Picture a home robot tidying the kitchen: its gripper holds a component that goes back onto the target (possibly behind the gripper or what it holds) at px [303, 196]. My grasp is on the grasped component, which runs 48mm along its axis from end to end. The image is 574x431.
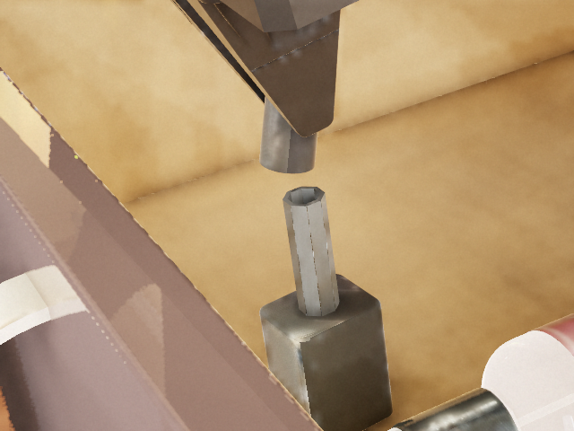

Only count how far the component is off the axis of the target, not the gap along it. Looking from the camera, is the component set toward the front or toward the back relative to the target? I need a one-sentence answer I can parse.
It is set toward the back.
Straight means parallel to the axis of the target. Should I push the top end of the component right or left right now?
Left
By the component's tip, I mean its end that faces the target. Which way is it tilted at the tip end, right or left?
left
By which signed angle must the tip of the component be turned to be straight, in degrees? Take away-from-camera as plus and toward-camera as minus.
+4°
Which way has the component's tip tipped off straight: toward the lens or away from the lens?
Toward the lens, by 4°.
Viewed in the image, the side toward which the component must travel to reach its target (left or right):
Right
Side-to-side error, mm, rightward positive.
-3.6 mm
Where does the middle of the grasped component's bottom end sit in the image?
(287, 162)
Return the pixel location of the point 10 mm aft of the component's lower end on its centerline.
(289, 132)
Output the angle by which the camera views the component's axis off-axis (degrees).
68
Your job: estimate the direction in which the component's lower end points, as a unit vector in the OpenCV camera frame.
[-0.09, 0.91, 0.41]
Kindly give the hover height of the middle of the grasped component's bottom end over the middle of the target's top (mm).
7.2
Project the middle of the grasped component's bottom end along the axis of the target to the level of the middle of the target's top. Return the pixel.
(290, 183)
